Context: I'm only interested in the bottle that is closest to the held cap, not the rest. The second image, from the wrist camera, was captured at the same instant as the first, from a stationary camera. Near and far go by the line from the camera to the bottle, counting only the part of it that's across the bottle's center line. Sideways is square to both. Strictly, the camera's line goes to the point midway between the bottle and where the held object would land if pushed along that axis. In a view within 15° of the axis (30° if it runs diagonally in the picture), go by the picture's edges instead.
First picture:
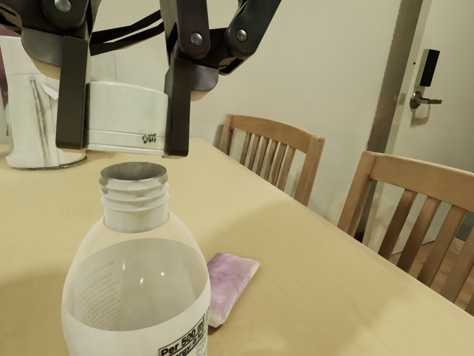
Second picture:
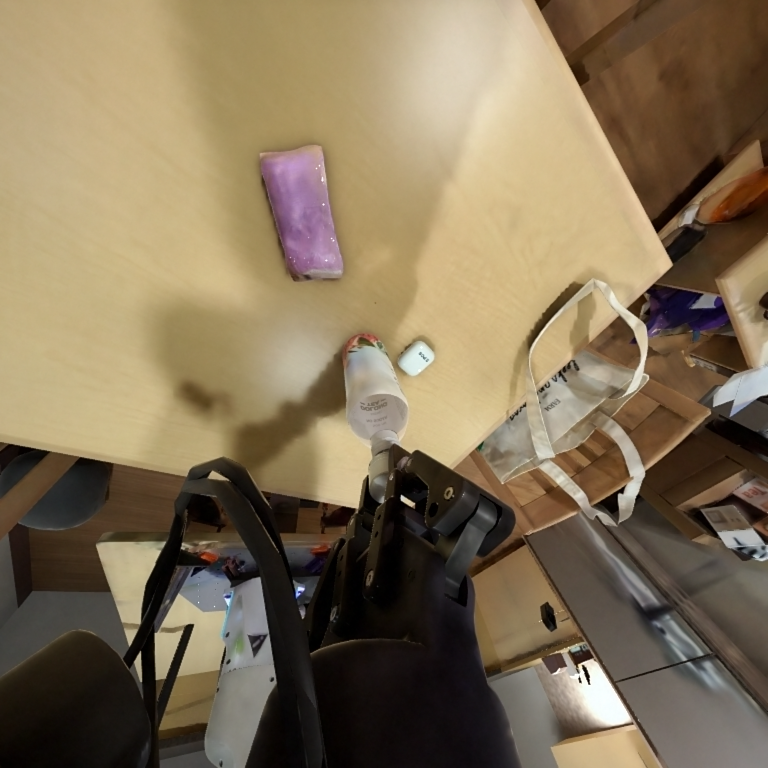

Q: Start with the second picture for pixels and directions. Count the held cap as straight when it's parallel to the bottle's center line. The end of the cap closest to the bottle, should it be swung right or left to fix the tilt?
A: It should be swung left.
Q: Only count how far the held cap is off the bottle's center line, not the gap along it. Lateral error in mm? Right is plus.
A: -2.1 mm
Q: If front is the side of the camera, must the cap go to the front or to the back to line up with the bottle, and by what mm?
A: To the front, 1.7 mm.
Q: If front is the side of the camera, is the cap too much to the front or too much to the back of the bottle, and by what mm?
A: Too much to the back, 1.7 mm.
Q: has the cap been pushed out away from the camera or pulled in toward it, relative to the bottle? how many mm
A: pushed out away from the camera, 1.7 mm
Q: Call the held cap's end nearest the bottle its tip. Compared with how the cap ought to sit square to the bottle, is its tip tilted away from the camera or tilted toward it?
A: Away from the camera
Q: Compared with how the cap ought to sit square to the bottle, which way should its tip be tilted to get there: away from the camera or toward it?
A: Toward it
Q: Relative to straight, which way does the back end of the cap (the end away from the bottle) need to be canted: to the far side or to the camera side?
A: Far side
